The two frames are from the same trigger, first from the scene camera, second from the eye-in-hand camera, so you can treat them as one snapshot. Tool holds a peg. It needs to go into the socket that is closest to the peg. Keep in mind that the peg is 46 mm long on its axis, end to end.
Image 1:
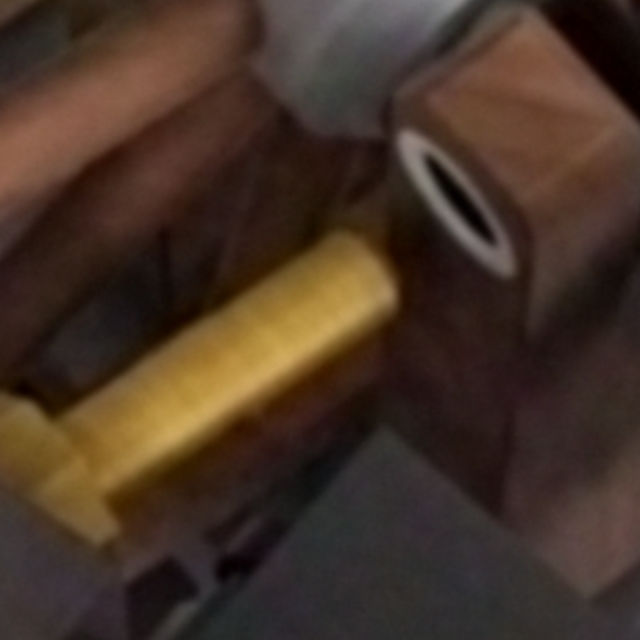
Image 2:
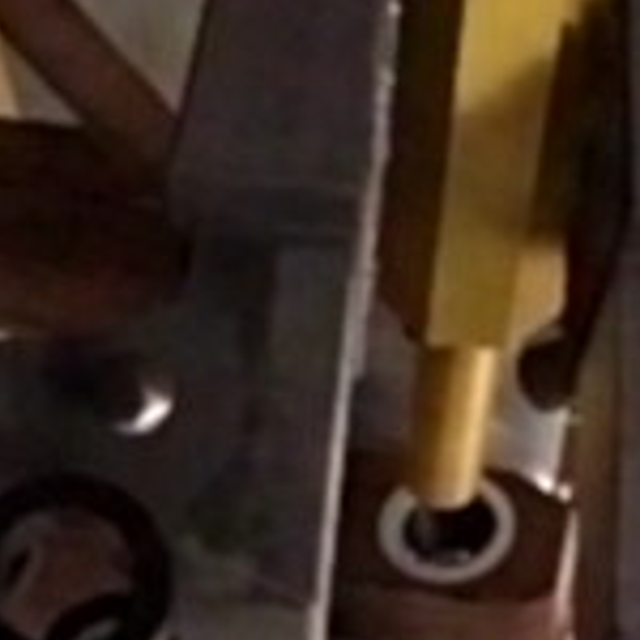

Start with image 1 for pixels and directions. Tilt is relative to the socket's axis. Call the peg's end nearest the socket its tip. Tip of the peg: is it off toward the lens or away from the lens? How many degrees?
Away from the lens, 9°
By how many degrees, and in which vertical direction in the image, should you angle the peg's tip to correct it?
3° up
